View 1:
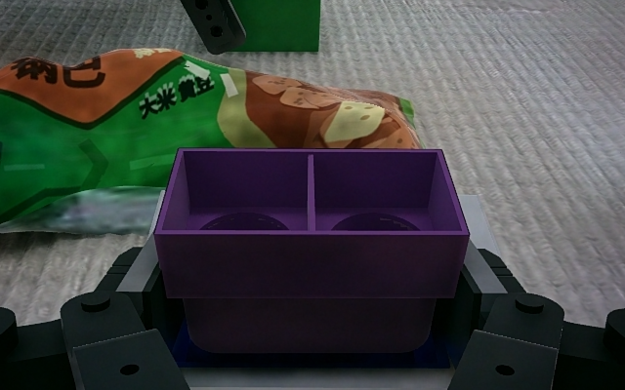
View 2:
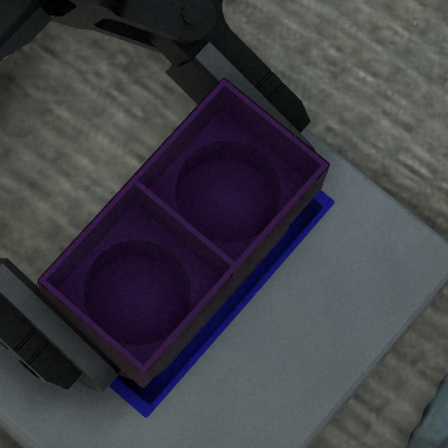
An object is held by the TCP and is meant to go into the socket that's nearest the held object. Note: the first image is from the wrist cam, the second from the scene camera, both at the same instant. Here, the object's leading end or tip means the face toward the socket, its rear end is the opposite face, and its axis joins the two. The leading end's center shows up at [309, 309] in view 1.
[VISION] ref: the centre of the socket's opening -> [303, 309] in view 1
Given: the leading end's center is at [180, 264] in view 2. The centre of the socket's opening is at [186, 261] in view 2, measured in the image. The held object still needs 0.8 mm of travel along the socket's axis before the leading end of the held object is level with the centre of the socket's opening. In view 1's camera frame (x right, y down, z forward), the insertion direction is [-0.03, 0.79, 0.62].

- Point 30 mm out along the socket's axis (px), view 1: [306, 221]
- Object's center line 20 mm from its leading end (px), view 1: [310, 252]
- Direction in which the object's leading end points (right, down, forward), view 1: [-0.02, 0.79, 0.61]
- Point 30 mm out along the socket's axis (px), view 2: [187, 230]
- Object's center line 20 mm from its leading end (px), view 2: [182, 243]
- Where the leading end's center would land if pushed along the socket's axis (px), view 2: [180, 264]
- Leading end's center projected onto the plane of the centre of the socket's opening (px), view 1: [309, 311]

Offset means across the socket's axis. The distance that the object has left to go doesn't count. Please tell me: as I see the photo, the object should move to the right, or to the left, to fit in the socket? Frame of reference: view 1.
To the left

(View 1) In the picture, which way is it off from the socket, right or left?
right

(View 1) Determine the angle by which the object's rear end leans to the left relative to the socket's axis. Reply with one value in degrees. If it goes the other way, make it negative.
1

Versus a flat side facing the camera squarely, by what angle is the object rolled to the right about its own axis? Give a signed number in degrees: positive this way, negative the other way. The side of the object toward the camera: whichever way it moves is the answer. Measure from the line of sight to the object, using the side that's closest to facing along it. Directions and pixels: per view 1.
2

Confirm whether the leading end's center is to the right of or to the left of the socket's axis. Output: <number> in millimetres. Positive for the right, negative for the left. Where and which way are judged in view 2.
-1.4

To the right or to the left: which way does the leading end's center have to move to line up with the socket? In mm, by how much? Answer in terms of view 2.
1.4 mm right
